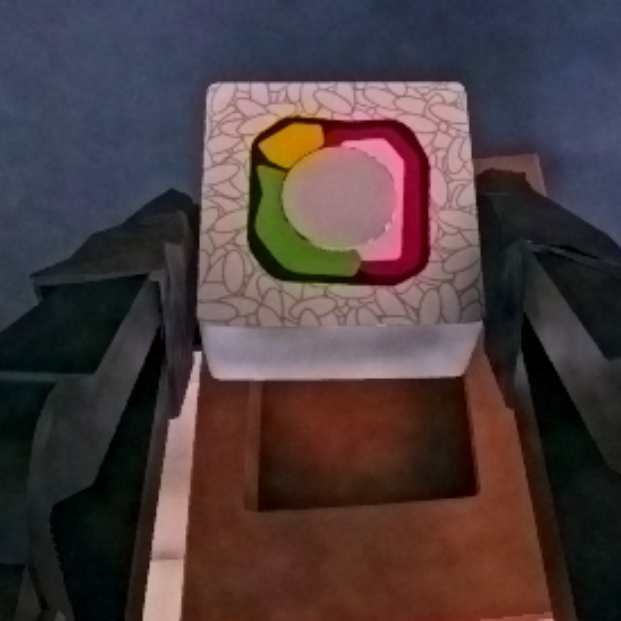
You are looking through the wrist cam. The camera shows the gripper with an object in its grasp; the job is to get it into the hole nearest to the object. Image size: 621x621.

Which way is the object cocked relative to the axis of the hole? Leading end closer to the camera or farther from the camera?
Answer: farther
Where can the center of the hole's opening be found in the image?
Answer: (358, 410)
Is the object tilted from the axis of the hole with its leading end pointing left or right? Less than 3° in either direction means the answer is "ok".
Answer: left
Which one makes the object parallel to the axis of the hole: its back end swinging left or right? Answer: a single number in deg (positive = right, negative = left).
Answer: -4.6
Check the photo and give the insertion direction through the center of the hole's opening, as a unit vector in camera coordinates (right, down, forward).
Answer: [0.08, 0.80, 0.60]
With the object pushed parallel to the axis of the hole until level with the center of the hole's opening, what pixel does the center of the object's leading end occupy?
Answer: (356, 397)
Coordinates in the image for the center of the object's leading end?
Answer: (335, 264)
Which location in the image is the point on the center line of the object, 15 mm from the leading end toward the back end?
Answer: (337, 219)
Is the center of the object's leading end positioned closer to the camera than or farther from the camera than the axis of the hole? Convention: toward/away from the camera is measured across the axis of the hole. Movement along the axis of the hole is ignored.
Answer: farther
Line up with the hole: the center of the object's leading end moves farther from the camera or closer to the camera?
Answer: closer
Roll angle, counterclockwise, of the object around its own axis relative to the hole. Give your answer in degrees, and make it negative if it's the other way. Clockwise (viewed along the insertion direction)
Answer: -0.3
